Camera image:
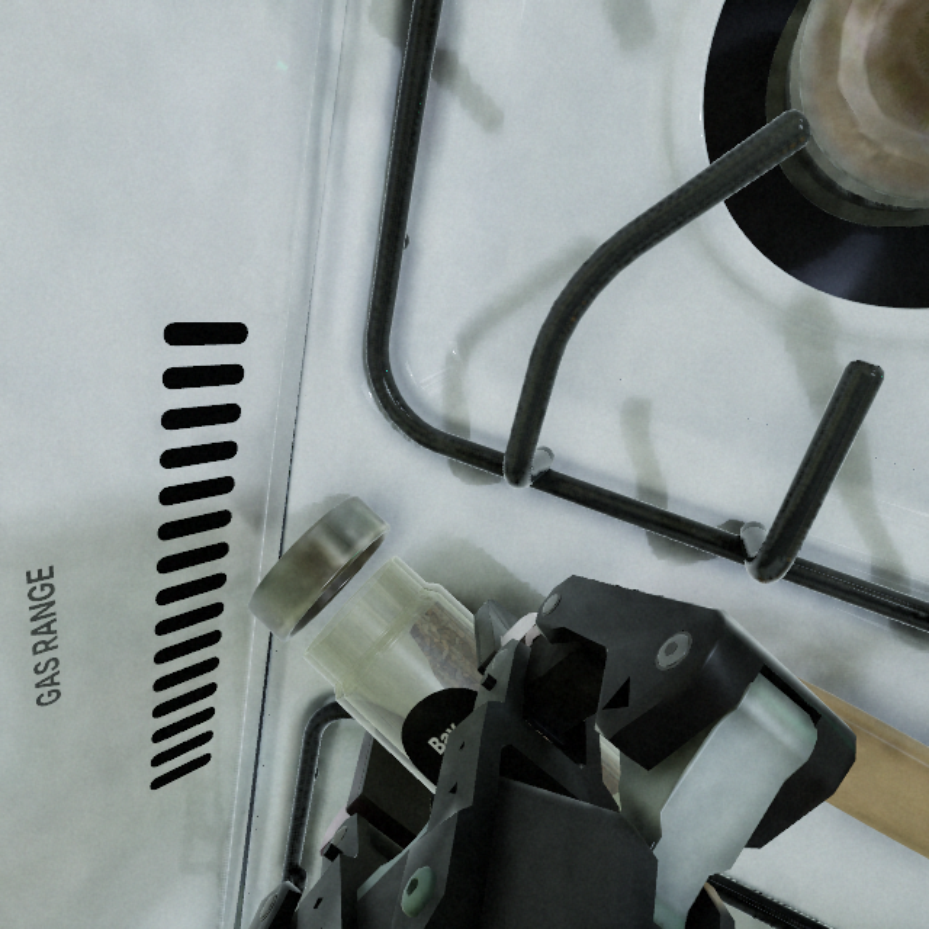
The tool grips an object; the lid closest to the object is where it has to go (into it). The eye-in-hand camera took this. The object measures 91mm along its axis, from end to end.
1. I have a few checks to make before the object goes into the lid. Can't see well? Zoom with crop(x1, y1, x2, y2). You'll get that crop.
crop(210, 480, 550, 820)
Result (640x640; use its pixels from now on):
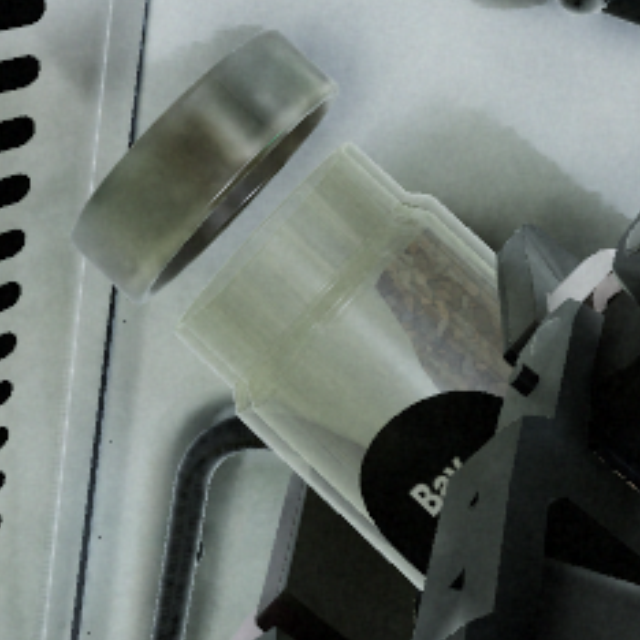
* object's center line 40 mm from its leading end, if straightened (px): (459, 414)
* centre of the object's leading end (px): (263, 233)
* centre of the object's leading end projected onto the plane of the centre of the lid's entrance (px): (234, 206)
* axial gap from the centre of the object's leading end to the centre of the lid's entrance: 6.2 mm
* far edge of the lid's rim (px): (250, 202)

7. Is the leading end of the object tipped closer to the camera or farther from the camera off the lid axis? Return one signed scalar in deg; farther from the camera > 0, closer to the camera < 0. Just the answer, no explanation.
1
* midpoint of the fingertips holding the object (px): (458, 376)
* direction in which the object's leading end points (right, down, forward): [-0.75, -0.66, 0.09]

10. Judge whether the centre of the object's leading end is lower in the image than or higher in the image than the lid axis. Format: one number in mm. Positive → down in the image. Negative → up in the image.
2.2

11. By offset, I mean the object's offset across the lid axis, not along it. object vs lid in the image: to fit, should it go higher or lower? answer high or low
high

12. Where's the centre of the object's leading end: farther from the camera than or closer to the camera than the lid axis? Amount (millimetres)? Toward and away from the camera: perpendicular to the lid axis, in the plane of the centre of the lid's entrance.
Can't tell exactly from this view: somewhere between 9.0 mm closer and 12.0 mm farther. A closer look or another angle would help.
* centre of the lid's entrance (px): (243, 194)
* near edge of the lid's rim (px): (235, 186)
